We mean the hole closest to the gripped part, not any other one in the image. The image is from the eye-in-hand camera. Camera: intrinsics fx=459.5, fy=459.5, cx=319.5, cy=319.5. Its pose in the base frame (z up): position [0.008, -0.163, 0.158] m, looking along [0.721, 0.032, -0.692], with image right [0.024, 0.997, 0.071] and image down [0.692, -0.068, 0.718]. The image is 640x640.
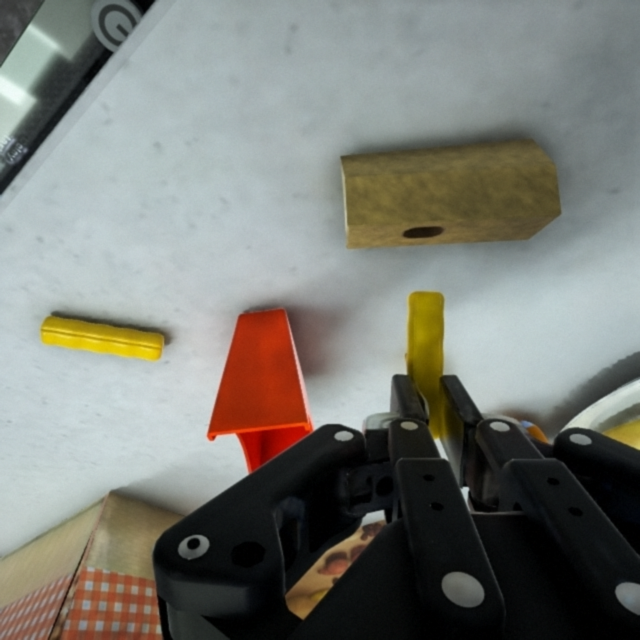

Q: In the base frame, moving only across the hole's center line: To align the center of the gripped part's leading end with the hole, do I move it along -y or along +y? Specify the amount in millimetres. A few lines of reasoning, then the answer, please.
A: Move right ≈ 0.6 mm, along [-0.19, 0.97, 0.18]
Move to the far side ≈ -8.4 mm, along [0.79, 0.26, -0.56]
y: 0.6 × 0.97 + -8.4 × 0.26 = -1.6 mm
Answer: -y, 1.6 mm
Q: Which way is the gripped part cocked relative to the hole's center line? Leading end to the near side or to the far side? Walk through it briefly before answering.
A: If it were straight, the gripped part would be seen about 79° from end-on
It's seen about 85° from end-on
Its rear end leans 85 - 79 = 6° to the far side, so its leading end points to the near side
Answer: Near side
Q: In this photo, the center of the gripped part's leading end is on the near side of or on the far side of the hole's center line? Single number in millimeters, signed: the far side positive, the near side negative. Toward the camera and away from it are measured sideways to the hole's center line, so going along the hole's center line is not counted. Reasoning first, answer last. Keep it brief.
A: Leading end at [425, 291], hole at [423, 232]
Gap along the axis ≈ 19.6 mm
Pushed straight in, it lands at [421, 239]
Its miss has a component of 7.1 px to the far side
Scale that way ≈ 0.85 px/mm
Offset = 7.1 / 0.85 = 8.4 mm
Answer: 8.4
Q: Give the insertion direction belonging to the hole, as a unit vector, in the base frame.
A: [-0.58, 0.03, -0.81]
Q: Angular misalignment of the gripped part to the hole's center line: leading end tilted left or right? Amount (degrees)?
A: Right, 5°
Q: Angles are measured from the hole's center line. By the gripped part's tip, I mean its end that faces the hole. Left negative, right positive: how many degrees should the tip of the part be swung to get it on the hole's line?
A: -5°
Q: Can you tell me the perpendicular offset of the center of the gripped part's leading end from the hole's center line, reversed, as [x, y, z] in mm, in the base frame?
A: [-6.8, -1.6, 4.8]
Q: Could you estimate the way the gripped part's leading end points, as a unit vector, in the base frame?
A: [-0.68, 0.09, -0.73]
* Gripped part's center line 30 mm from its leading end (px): [424, 373]
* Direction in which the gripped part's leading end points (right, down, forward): [0.02, -1.00, 0.02]
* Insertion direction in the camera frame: [-0.04, -0.99, 0.14]
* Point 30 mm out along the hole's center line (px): [429, 316]
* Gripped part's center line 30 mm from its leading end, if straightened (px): [431, 374]
